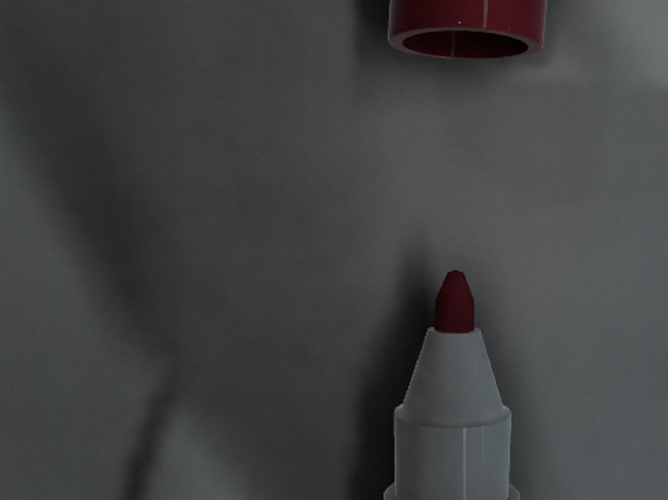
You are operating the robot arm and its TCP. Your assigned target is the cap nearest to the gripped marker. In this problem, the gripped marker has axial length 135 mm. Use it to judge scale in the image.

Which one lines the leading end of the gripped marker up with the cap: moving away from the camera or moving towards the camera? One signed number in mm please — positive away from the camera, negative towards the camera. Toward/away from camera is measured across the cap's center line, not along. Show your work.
Leading end at (455, 269), cap at (465, 45)
Gap along the axis ≈ 23.0 mm
Pushed straight in, it lands at (468, 41)
Its miss has a component of 4.0 px towards the camera
Scale that way ≈ 2.25 px/mm
Offset = 4.0 / 2.25 = 1.8 mm
Answer: 1.8
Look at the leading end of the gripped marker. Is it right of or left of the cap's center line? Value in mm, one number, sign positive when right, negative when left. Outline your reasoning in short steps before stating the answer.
Leading end at (455, 269), cap at (465, 45)
Gap along the axis ≈ 23.0 mm
Pushed straight in, it lands at (468, 41)
Its miss has a component of 3.2 px right
Scale that way ≈ 10.5 px/mm
Offset = 3.2 / 10.5 = 0.3 mm
Answer: 0.3
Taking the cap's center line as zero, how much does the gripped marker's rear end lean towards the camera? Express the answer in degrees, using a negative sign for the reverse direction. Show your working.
Leading end at (455, 269)
20 mm back along its center line: (451, 461)
If it were straight, that would be at (448, 461)
The difference has a component of 0.2 px towards the camera
At about 3.22 px/mm, that's 0.2 / 3.22 = 0.1 mm
Its rear end leans asin(0.1 / 20) = 0° that way
Answer: 0
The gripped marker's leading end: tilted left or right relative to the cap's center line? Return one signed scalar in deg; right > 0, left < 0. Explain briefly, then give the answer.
Leading end at (455, 269)
20 mm back along its center line: (451, 461)
If it were straight, that would be at (448, 461)
The difference has a component of 3.5 px right
At about 9.51 px/mm, that's 3.5 / 9.51 = 0.4 mm
Its rear end leans asin(0.4 / 20) = 1° that way, so its leading end points left
Answer: -1
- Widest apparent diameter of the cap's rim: 126 px
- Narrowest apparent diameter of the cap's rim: 27 px
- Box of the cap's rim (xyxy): [401, 30, 527, 57]
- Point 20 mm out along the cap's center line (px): (454, 238)
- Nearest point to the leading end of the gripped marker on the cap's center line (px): (452, 268)
